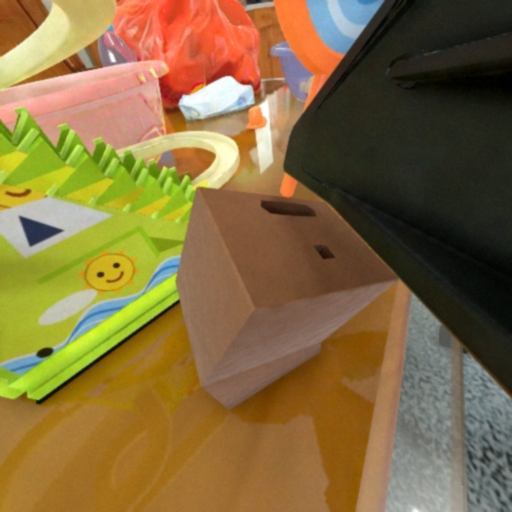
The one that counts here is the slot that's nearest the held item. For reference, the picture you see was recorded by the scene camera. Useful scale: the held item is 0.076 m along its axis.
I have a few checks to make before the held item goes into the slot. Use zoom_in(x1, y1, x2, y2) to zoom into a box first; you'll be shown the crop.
zoom_in(180, 0, 450, 270)
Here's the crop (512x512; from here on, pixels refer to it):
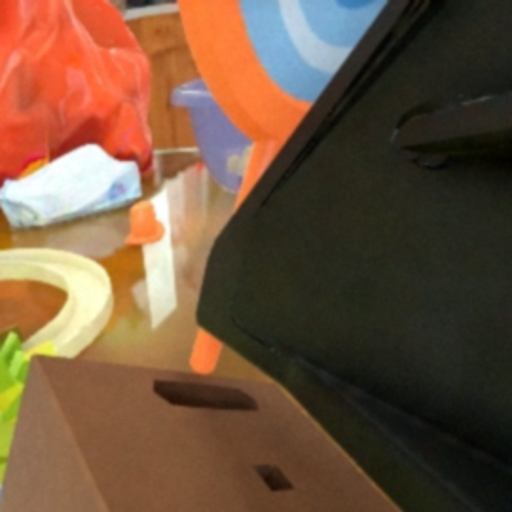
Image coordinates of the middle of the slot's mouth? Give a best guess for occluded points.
[208, 396]
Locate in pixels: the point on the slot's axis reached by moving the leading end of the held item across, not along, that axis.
[214, 385]
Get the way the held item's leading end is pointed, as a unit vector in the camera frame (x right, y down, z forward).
[-0.21, 0.77, 0.60]
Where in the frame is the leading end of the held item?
[199, 372]
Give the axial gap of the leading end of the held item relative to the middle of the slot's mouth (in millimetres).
2.3 mm
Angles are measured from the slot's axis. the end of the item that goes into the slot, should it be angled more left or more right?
left
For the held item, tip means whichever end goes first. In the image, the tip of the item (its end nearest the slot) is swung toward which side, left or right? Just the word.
right
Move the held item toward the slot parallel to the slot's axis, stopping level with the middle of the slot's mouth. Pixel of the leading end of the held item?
[194, 382]
